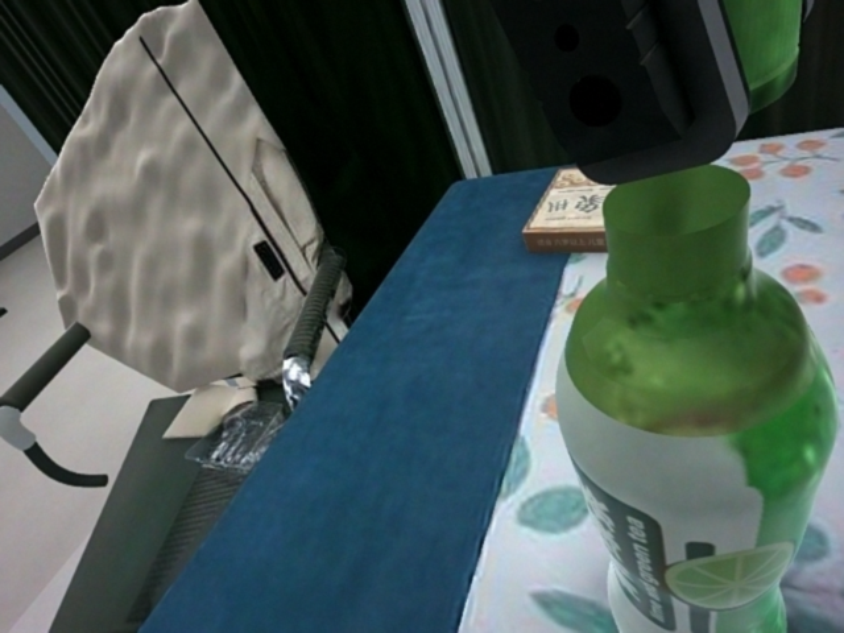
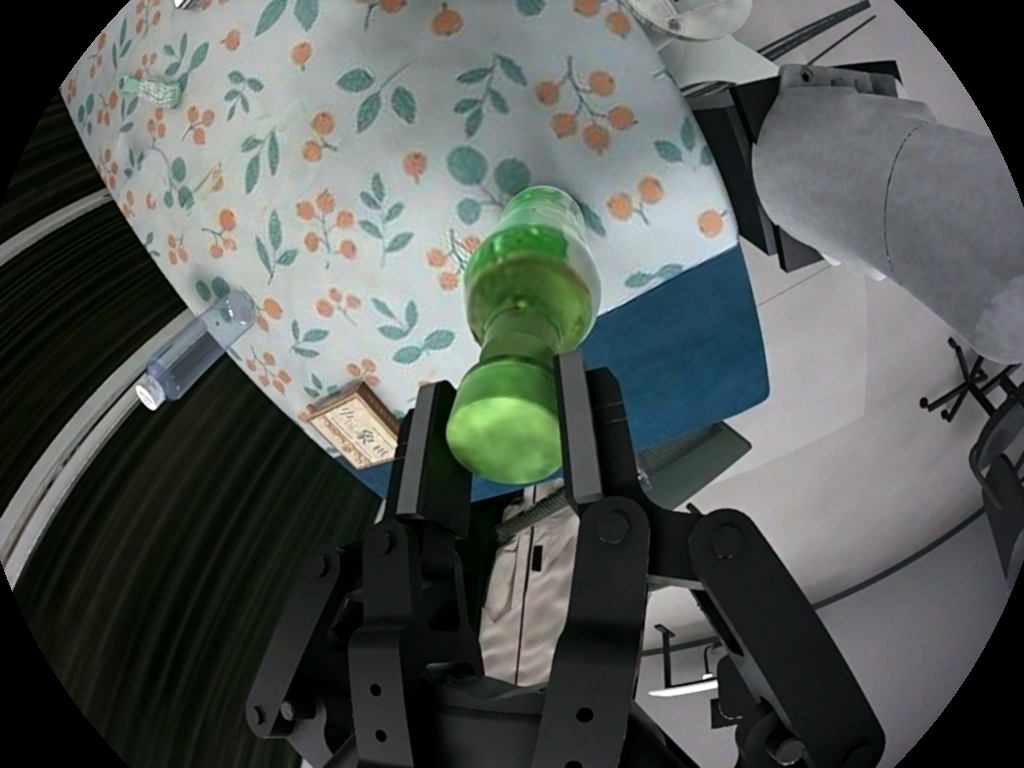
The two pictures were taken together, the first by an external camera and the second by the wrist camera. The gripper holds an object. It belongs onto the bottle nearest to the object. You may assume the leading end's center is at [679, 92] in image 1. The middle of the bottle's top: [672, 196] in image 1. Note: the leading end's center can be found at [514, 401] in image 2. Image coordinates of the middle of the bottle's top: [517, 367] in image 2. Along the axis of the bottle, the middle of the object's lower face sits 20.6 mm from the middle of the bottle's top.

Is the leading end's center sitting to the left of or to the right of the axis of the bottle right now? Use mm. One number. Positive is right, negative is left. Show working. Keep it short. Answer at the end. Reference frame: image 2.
Leading end at [514, 401], bottle at [517, 367]
Gap along the axis ≈ 20.6 mm
Pushed straight on, it lands at [521, 358]
Its miss has a component of 2.1 px right
Scale that way ≈ 3.19 px/mm
Offset = 2.1 / 3.19 = 0.7 mm
So: 0.7

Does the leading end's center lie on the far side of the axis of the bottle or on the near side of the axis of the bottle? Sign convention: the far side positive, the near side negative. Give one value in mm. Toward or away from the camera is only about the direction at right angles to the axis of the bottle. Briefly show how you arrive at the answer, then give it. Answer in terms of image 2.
Image 2: leading end at [514, 401], bottle at [517, 367]
Image 1: leading end at [679, 92], bottle at [672, 196]
Let g be the gap along the axis, d the offset away from image 2's camera, and s the offset to the right in image 2
s ≈ 0.6 mm
In image 2 it looks 9.2 mm out along the axis: 0.59 g + 0.81 d = 9.2
In image 1 it looks 16.2 mm out along the axis: 0.86 g + 0.37 d - 0.35 s = 16.2
Solving: g = 20.7 mm, d = -3.7 mm
So: -3.7
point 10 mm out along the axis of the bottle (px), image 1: [669, 147]
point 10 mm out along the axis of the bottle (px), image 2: [514, 386]
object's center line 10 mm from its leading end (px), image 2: [510, 427]
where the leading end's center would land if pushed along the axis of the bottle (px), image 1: [684, 203]
